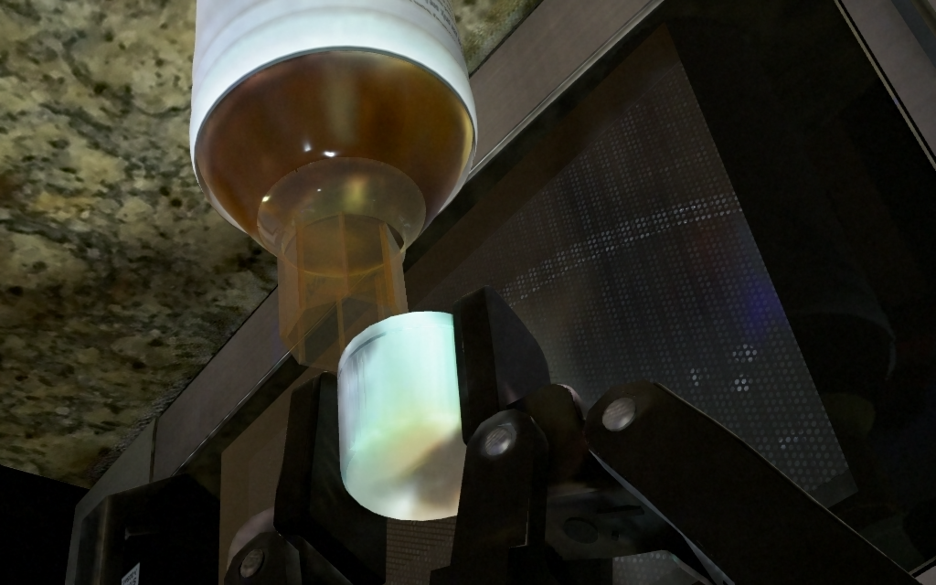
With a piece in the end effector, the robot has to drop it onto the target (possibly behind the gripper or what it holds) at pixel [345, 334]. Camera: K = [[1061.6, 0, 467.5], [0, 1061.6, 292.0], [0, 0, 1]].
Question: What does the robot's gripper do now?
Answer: Swing the piece's rear end 5.4 degrees away from the camera, pivoting on its leading end. Move the piece 13.2 mm left and 2.6 mm away from the camera. Then slide it straight on.
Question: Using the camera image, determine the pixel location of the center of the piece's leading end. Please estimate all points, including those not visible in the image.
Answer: (419, 368)
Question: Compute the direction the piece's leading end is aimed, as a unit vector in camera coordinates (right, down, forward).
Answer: [-0.13, -0.69, 0.71]
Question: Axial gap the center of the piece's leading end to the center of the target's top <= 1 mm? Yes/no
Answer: no
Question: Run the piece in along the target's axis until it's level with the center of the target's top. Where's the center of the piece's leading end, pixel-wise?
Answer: (413, 318)
